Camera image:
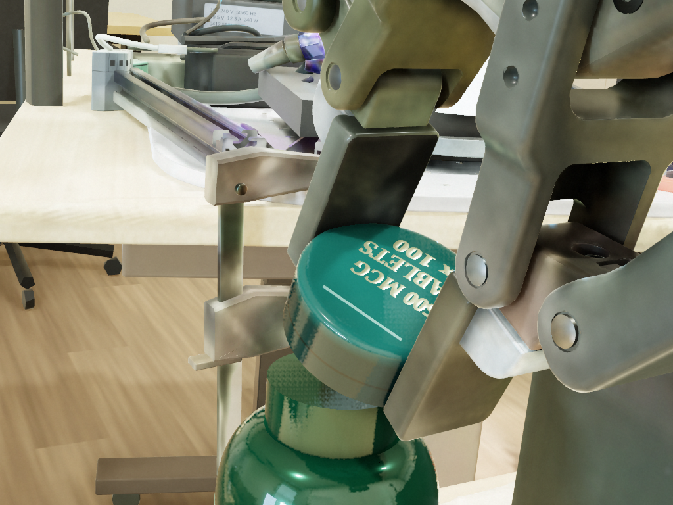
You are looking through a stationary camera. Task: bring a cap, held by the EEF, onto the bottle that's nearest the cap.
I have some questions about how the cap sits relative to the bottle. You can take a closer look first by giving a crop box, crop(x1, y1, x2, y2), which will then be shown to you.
crop(200, 135, 570, 505)
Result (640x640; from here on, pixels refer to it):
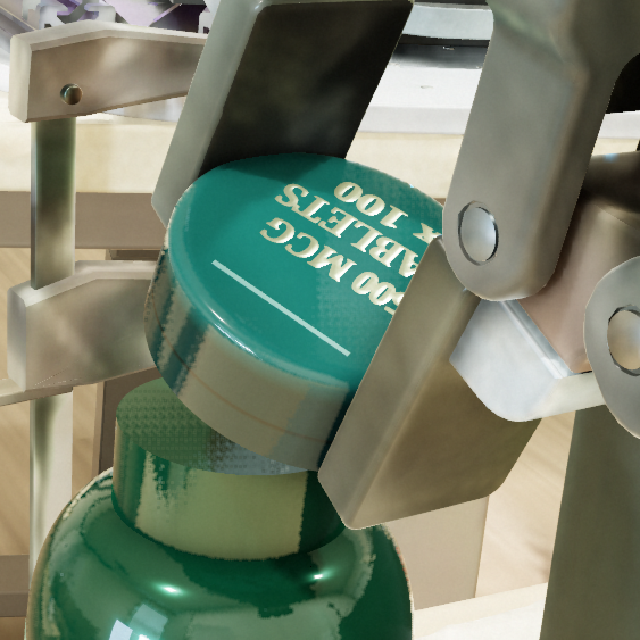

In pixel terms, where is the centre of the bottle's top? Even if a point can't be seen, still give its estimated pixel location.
[238, 419]

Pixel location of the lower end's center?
[308, 345]

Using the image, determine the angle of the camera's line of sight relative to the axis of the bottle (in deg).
65

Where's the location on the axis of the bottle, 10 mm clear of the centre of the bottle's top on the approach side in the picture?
[244, 345]

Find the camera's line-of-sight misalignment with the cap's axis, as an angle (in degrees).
48

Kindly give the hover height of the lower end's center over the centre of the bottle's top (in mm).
14

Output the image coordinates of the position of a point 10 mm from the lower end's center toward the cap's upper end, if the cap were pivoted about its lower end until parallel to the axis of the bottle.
[316, 265]

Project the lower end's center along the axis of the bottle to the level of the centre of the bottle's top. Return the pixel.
[298, 454]

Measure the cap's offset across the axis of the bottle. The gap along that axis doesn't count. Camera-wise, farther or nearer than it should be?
Nearer

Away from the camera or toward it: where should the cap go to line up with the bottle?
Away from it

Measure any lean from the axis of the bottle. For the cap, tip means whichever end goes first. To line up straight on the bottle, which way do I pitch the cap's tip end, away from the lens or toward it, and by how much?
Toward the lens, 21°

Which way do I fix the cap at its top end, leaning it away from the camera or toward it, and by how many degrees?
Away from the camera, 21°
